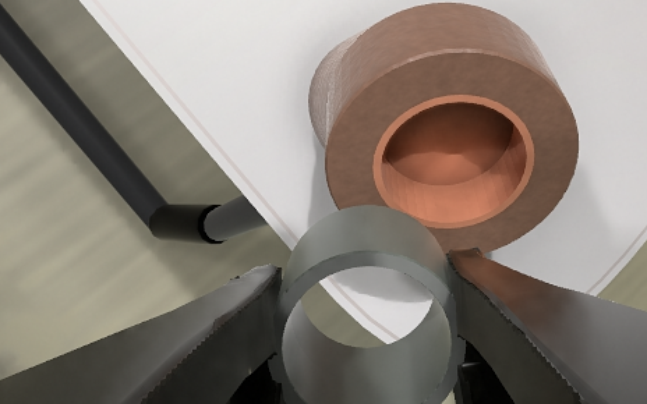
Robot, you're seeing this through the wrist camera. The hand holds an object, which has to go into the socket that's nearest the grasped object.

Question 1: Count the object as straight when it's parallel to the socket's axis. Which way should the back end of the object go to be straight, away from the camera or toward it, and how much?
Away from the camera, 23 degrees.
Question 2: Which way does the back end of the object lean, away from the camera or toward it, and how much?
Toward the camera, 23 degrees.
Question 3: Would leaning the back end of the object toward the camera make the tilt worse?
Yes
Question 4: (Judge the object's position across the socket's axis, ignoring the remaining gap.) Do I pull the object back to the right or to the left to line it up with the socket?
right
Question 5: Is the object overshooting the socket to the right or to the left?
left
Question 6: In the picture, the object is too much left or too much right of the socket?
Too much left
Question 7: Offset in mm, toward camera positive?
2.9 mm
